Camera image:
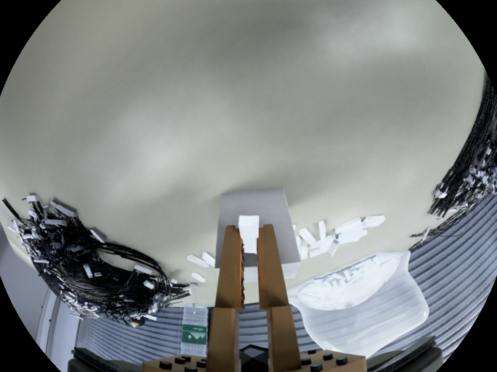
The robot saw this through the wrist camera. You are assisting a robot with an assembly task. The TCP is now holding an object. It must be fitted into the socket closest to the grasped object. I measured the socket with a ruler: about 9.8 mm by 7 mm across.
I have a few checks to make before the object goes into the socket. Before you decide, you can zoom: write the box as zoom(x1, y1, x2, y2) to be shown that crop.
zoom(200, 180, 300, 280)
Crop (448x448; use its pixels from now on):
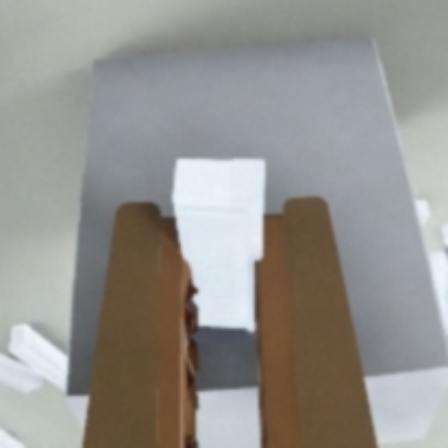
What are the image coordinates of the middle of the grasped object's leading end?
(227, 311)
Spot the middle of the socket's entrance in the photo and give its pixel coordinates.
(213, 319)
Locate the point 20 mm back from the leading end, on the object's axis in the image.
(222, 238)
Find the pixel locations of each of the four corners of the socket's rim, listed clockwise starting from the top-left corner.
(174, 298), (250, 292), (254, 340), (175, 345)
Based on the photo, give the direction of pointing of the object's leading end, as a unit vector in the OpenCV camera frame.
[0.03, 0.65, 0.76]
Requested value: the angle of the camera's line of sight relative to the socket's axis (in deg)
28°
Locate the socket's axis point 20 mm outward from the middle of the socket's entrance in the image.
(199, 232)
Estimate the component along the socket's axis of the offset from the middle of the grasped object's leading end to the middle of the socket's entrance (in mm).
7.7 mm
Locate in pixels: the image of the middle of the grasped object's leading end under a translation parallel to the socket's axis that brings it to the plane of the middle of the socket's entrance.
(231, 340)
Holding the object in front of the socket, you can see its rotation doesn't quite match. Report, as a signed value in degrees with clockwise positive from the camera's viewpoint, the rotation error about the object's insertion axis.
+7 degrees
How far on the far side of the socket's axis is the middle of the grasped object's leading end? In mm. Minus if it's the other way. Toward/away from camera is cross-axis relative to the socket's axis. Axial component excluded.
-3.4
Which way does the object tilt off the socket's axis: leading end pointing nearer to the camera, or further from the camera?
Further
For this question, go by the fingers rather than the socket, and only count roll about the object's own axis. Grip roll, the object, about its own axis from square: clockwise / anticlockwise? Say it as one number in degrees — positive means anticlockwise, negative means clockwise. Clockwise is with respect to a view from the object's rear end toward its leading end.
-5
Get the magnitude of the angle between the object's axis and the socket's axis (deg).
8°
